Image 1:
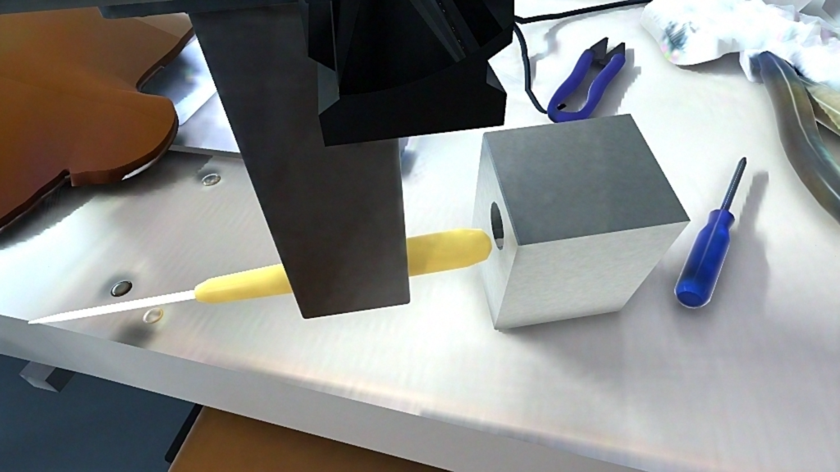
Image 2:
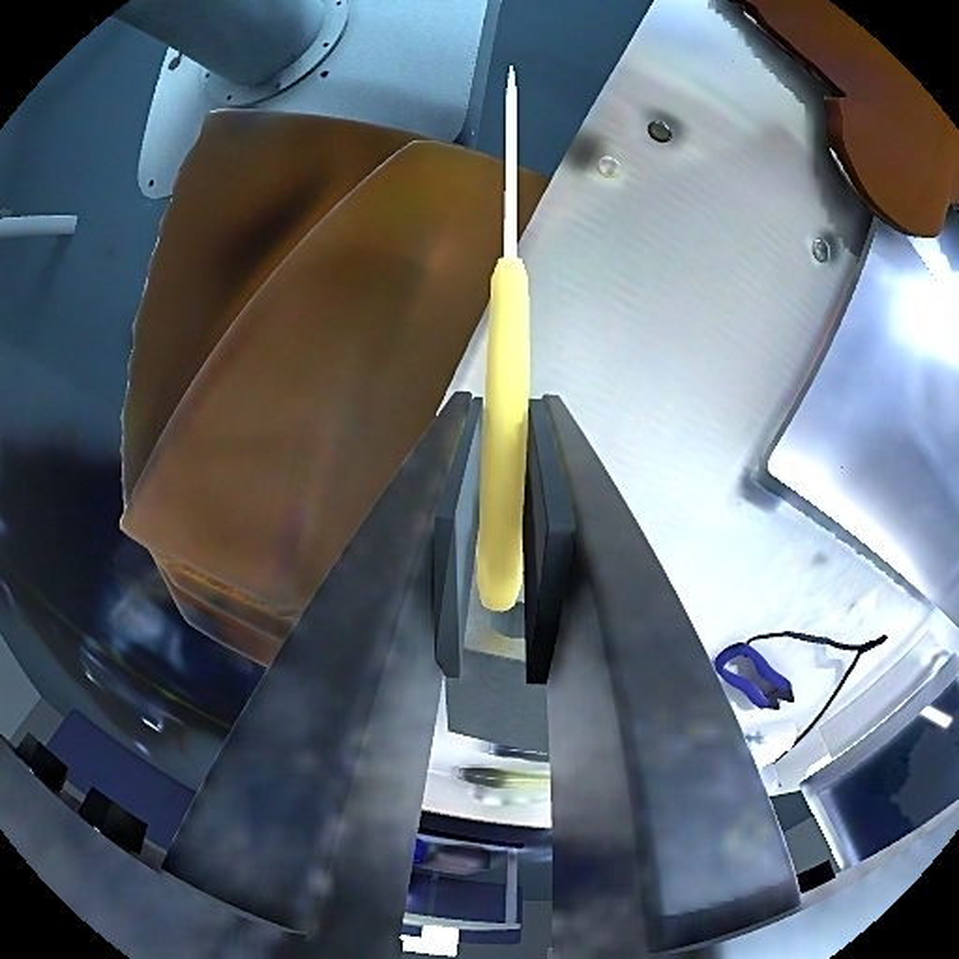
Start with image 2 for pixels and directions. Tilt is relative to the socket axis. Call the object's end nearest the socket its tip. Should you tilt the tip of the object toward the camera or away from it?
away
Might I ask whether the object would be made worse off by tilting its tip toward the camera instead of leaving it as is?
Yes
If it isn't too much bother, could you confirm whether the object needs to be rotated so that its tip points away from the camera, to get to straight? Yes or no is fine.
Yes
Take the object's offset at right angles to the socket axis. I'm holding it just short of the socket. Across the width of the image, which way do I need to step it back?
To the right.
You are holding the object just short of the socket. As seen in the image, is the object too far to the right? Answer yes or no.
No
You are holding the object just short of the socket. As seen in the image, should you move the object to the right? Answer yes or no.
Yes
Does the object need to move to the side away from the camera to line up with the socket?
No
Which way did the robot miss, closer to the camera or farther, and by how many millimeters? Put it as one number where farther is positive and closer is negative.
+1.3 mm
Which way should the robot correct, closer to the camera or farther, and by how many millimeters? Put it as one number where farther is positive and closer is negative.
-1.3 mm
